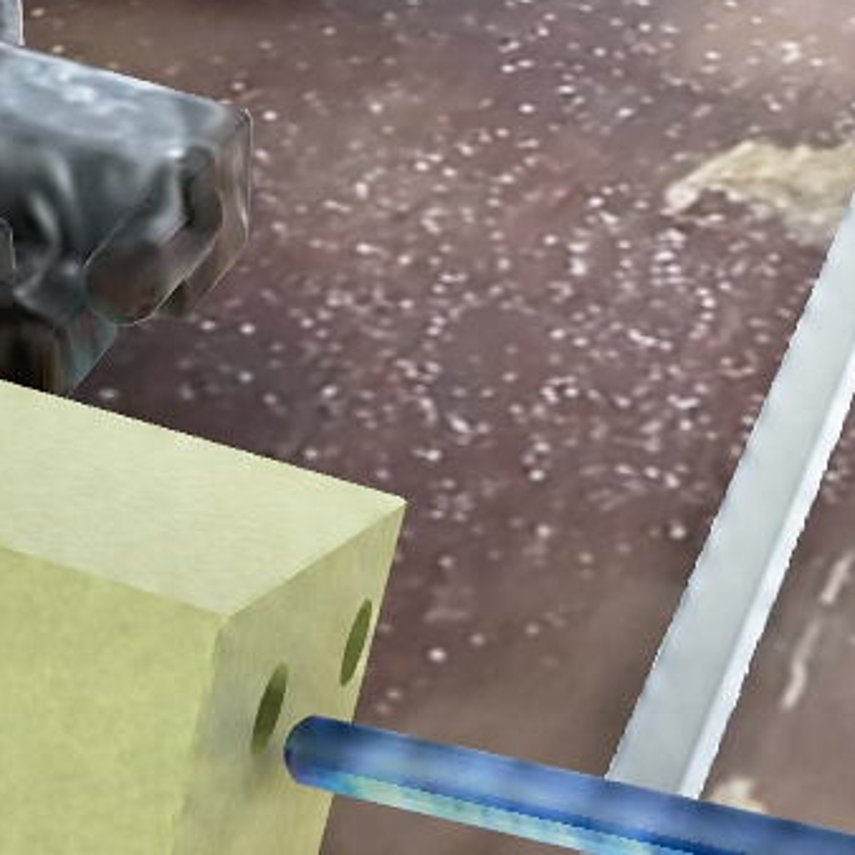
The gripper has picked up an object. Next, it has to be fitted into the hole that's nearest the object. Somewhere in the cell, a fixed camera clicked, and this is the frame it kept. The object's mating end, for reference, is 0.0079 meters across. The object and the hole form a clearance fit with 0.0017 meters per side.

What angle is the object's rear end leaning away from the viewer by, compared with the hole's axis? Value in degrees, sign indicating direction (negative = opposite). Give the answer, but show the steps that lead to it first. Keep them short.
If it were straight, the object would be seen about 79° from end-on
It's seen about 59° from end-on
Its rear end leans 79 - 59 = 20° toward the viewer, so its leading end points away from the viewer
Final answer: -20
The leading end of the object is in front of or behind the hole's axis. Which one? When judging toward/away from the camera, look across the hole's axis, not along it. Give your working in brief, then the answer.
Leading end at (297, 747), hole at (269, 710)
Gap along the axis ≈ 3.2 mm
Pushed straight in, it lands at (270, 739)
Its miss has a component of 10.1 px away from the viewer
Scale that way ≈ 1.86 px/mm
Offset = 10.1 / 1.86 = 5.4 mm
Final answer: Behind
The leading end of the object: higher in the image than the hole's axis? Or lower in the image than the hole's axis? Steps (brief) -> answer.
Leading end at (297, 747), hole at (269, 710)
Gap along the axis ≈ 3.2 mm
Pushed straight in, it lands at (270, 739)
Its miss has a component of 27.1 px toward the bottom of the picture
Scale that way ≈ 9.08 px/mm
Offset = 27.1 / 9.08 = 3.0 mm
Final answer: Lower
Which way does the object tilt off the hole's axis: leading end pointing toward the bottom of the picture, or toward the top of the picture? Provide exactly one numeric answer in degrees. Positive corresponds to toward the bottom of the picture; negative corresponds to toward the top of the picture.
4
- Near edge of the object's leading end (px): (279, 742)
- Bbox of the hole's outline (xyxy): [250, 660, 287, 759]
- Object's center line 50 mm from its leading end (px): (706, 840)
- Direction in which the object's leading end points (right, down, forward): [-0.82, -0.15, 0.56]
